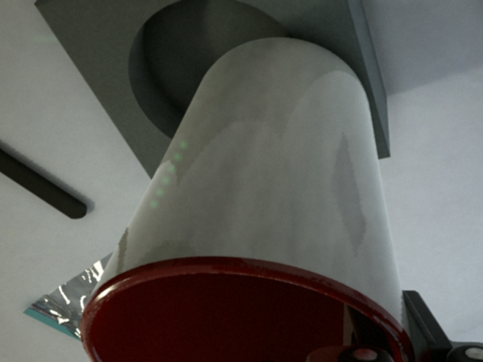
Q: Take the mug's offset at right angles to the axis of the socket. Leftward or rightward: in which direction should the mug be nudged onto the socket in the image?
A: Leftward
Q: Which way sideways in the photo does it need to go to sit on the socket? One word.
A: left
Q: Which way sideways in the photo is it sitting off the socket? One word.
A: right
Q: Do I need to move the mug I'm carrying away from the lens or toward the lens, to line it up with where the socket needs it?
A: I need to move it toward the lens.
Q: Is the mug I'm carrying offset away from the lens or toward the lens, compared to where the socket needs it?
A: It's offset away from the lens.
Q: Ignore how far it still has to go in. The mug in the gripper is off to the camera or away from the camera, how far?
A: Away from the camera, 4.0 mm.
